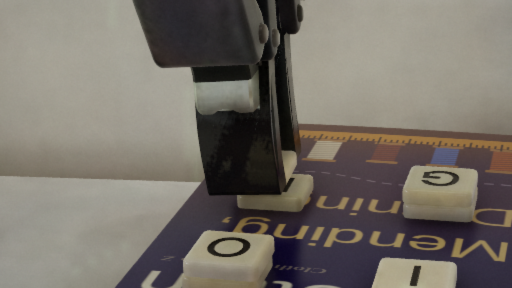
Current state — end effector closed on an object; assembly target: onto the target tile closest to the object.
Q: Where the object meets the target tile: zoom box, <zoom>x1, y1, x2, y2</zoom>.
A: <zoom>150, 70, 360, 280</zoom>
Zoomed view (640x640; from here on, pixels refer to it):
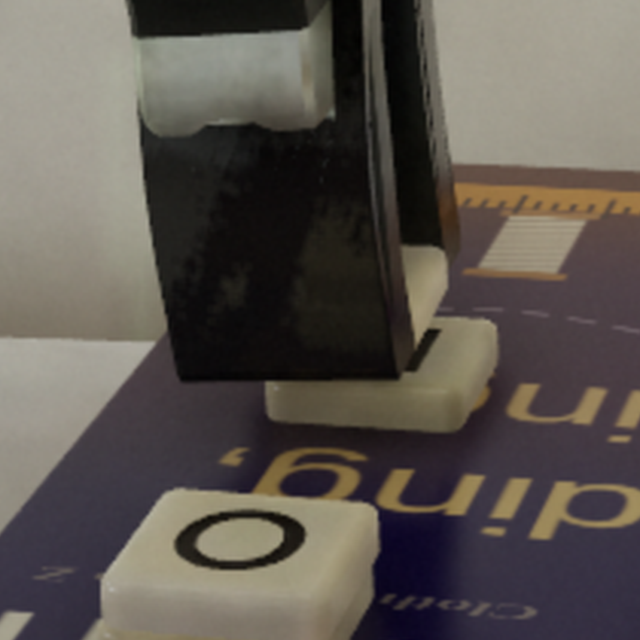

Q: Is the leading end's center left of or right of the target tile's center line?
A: Left

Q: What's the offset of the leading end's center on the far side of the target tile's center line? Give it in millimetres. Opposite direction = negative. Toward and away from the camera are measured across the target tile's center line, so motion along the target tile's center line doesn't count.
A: 1.5

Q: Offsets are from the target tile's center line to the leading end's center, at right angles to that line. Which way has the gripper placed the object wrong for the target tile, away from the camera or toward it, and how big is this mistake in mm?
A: Away from the camera, 1.5 mm.

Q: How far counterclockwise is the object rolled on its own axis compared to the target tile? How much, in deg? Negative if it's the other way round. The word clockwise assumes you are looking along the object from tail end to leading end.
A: 1.9

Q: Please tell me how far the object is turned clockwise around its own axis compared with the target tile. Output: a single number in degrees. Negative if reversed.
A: -1.9
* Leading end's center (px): (334, 317)
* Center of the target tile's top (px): (382, 347)
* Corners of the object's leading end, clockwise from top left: (261, 278), (450, 285), (412, 358), (213, 350)
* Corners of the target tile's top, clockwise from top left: (311, 305), (501, 316), (458, 392), (259, 379)
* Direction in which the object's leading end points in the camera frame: [0.05, 0.94, 0.34]
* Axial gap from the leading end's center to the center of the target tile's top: 2.7 mm
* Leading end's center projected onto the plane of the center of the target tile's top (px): (335, 343)
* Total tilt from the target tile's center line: 0.5°
